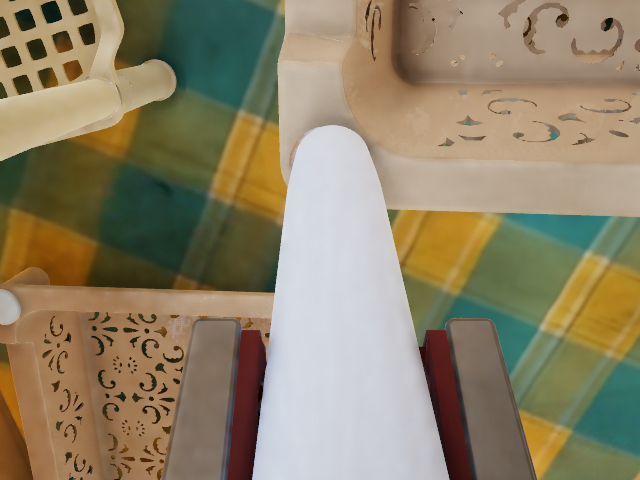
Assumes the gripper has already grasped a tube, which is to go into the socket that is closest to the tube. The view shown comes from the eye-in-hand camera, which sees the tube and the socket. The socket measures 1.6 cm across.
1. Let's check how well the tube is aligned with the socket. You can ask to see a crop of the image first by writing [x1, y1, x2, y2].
[160, 40, 460, 340]
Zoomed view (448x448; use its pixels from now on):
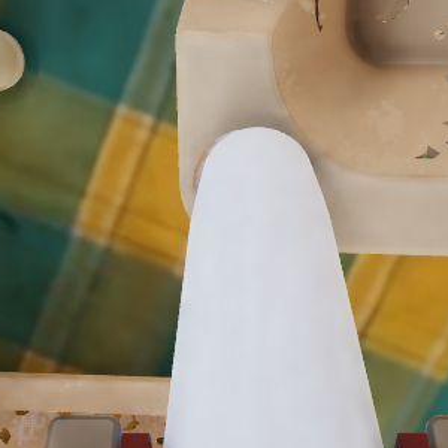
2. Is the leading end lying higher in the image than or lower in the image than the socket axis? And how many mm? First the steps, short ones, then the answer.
Leading end at (257, 180), socket at (249, 186)
Gap along the axis ≈ 6.1 mm
Pushed straight in, it lands at (261, 170)
Its miss has a component of 15.7 px up in the image
Scale that way ≈ 6.92 px/mm
Offset = 15.7 / 6.92 = 2.3 mm
So: 2.3 mm higher
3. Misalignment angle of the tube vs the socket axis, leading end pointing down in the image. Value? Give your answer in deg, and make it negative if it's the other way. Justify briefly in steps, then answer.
Leading end at (257, 180)
50 mm back along its center line: (268, 378)
If it were straight, that would be at (206, 309)
The difference has a component of 70.2 px down in the image
At about 10.44 px/mm, that's 70.2 / 10.44 = 6.7 mm
Its tail end leans asin(6.7 / 50) = 8° that way, so its leading end points up in the image
So: -8
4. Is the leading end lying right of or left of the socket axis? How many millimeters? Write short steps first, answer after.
Leading end at (257, 180), socket at (249, 186)
Gap along the axis ≈ 6.1 mm
Pushed straight in, it lands at (261, 170)
Its miss has a component of 11.9 px right
Scale that way ≈ 7.01 px/mm
Offset = 11.9 / 7.01 = 1.7 mm
So: 1.7 mm right
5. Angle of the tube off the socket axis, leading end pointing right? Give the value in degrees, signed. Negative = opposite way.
-6
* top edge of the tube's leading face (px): (258, 125)
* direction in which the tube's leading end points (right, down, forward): [0.00, -0.46, 0.89]
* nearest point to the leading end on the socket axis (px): (245, 196)
